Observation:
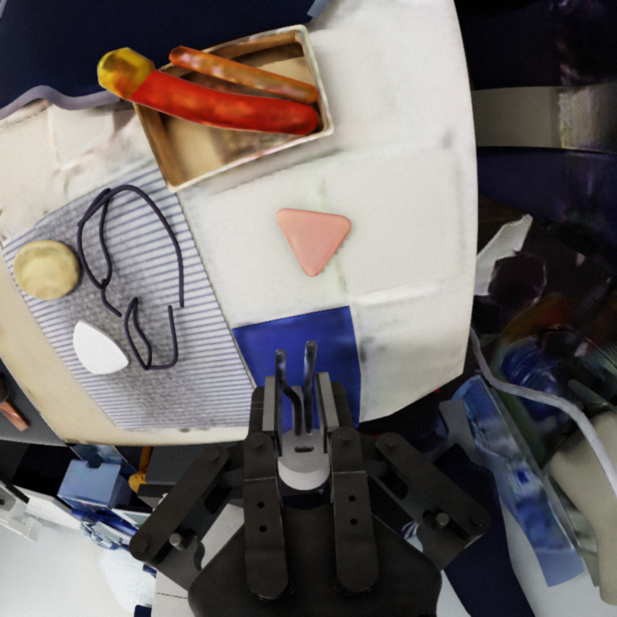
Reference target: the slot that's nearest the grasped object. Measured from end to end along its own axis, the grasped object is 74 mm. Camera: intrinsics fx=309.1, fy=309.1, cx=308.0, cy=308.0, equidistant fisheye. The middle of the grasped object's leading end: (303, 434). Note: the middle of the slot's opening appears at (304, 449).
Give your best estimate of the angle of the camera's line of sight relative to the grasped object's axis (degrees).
35
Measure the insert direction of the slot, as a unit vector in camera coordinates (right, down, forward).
[-0.01, 0.85, 0.53]
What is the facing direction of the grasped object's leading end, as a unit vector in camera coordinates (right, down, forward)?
[0.00, 0.85, 0.53]
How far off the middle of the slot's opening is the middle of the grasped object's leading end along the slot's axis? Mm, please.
13.0 mm
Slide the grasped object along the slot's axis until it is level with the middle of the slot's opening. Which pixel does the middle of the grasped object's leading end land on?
(303, 445)
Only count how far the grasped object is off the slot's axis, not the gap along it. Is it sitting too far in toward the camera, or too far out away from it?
Too far out away from it
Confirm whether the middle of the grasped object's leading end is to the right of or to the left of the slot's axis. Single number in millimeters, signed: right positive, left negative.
-0.1
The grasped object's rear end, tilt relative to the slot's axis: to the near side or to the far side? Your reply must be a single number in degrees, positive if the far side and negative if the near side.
0
